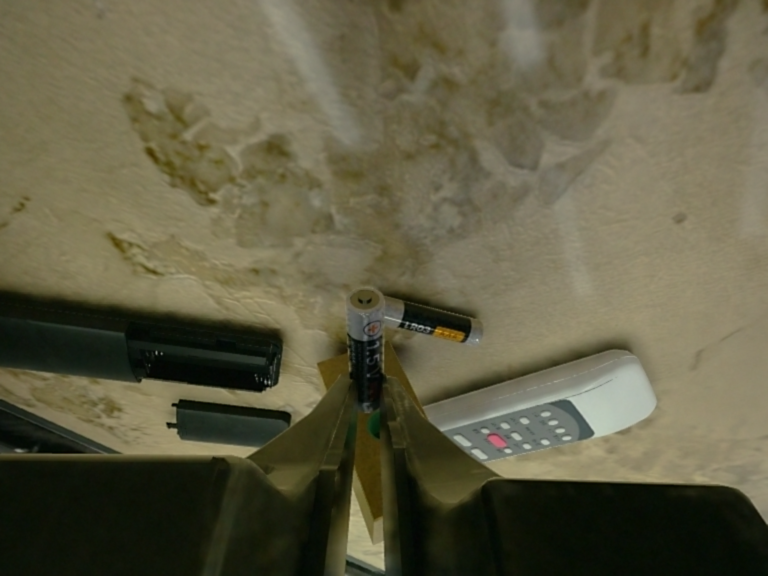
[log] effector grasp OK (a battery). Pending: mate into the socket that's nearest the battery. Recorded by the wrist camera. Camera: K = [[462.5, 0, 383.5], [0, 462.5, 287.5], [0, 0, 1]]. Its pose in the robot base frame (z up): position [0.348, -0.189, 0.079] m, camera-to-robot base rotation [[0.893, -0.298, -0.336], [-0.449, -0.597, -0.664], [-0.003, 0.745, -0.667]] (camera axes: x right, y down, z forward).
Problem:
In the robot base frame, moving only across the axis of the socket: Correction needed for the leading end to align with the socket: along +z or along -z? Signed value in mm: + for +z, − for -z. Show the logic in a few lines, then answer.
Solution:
Move right ≈ 6.0 mm, along [0.88, -0.47, 0.02]
Move farther from the camera ≈ 2.4 mm, along [0.01, -0.01, -1.00]
z: 6.0 × 0.02 + 2.4 × -1.0 = -2.3 mm
=> -2.3
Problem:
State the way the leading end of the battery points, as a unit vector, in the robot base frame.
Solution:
[-0.45, -0.88, 0.13]
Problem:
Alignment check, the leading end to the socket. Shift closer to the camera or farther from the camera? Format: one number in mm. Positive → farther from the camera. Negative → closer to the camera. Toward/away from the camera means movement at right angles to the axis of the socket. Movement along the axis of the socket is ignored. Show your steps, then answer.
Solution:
Leading end at x=367, y=399, socket at x=384, y=425
Gap along the axis ≈ 23.0 mm
Pushed straight in, it lands at x=367, y=431
Its miss has a component of 6.5 px closer to the camera
Scale that way ≈ 2.64 px/mm
Offset = 6.5 / 2.64 = 2.5 mm
=> +2.5
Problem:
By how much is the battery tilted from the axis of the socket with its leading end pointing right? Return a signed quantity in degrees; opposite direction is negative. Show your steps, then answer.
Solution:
Leading end at x=367, y=399
30 mm back along its center line: x=365, y=334
If it were straight, that would be at x=367, y=345
The difference has a component of 2.2 px left
At about 3.65 px/mm, that's 2.2 / 3.65 = 0.6 mm
Its tail end leans asin(0.6 / 30) = 1° that way, so its leading end points right
=> +1
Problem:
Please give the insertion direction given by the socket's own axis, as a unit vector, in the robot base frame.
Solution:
[-0.47, -0.88, 0.00]
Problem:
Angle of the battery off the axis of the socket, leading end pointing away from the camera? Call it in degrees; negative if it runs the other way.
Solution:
-8
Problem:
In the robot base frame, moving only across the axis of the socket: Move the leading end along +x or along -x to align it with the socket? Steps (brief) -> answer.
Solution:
Move right ≈ 6.0 mm, along [0.88, -0.47, 0.02]
Move farther from the camera ≈ 2.4 mm, along [0.01, -0.01, -1.00]
x: 6.0 × 0.88 + 2.4 × 0.01 = 5.3 mm
=> +x
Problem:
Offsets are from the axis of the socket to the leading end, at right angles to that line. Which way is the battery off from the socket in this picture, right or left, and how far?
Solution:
Left, 6.0 mm
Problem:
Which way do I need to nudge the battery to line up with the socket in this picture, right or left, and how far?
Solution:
Right, 6.0 mm
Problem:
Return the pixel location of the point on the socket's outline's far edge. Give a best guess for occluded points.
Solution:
x=384, y=411
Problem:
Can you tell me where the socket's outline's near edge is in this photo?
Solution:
x=383, y=439
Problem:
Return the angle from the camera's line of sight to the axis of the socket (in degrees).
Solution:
25°
